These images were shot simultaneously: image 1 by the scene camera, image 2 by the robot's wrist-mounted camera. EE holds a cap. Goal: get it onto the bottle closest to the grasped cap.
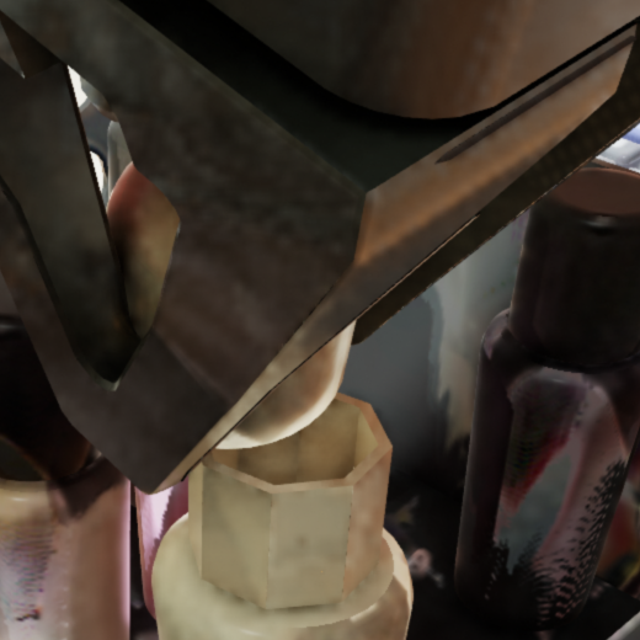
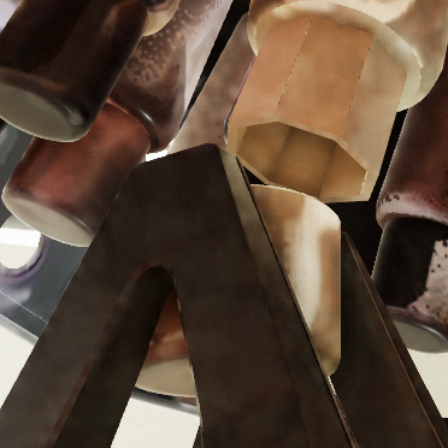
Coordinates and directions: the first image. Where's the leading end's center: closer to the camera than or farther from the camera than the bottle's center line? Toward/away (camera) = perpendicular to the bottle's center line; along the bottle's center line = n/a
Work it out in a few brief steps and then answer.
The first image: leading end at [221, 352], bottle at [289, 433]
The second image: leading end at [240, 220], bottle at [299, 162]
Let g be the gap along the axis, d the offset away from the first image's camera, and s the offset to the right in the first image
s ≈ -7.8 mm
In the first image it looks 8.4 mm out along the axis: 0.83 g + 0.56 d + 0.02 s = 8.4
In the second image it looks -4.9 mm across the axis (right is positive): -0.99 d + 0.17 s = -4.9
Solving: g = 7.9 mm, d = 3.6 mm
=> Farther
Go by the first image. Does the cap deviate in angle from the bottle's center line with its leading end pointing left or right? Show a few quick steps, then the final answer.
Leading end at [221, 352]
10 mm back along its center line: [230, 288]
If it were straight, that would be at [223, 270]
The difference has a component of 8.5 px right
At about 9.64 px/mm, that's 8.5 / 9.64 = 0.9 mm
Its rear end leans asin(0.9 / 10) = 5° that way, so its leading end points left
=> Left
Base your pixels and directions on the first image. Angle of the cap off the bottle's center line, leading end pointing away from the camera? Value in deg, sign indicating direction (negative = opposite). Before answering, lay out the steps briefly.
If it were straight, the cap would be seen about 59° from end-on
It's seen about 42° from end-on
Its rear end leans 59 - 42 = 17° closer to the camera, so its leading end points farther from the camera
=> 17
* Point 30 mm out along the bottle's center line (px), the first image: [304, 176]
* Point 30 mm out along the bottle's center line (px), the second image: [217, 392]
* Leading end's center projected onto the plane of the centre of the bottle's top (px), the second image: [260, 170]
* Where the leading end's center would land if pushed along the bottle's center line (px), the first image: [220, 413]
